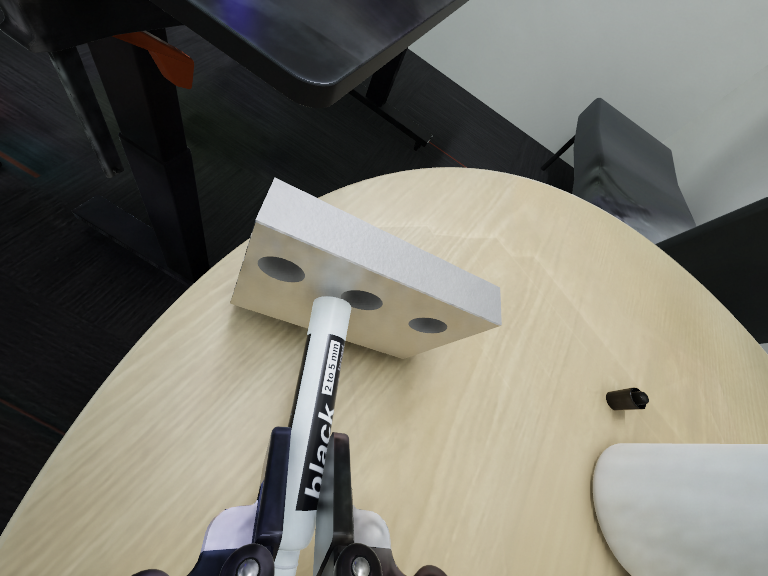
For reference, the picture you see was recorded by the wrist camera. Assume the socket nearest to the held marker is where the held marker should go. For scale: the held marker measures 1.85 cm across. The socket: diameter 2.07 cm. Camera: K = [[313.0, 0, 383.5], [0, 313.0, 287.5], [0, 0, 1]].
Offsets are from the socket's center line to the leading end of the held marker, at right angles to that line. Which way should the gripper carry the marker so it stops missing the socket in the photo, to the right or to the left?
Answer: It should carry it to the right.
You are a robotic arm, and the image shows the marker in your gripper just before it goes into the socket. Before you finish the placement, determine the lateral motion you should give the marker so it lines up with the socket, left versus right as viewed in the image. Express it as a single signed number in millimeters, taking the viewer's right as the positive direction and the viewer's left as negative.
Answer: +13 mm
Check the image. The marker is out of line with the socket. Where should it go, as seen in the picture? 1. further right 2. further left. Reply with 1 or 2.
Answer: 1
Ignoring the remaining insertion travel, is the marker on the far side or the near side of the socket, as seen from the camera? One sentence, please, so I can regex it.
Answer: It is on the far side.
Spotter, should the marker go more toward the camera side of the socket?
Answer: Yes
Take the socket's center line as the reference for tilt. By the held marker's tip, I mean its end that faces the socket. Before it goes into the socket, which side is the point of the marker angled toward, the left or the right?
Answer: It's angled toward the left.
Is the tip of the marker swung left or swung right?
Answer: It's swung left.
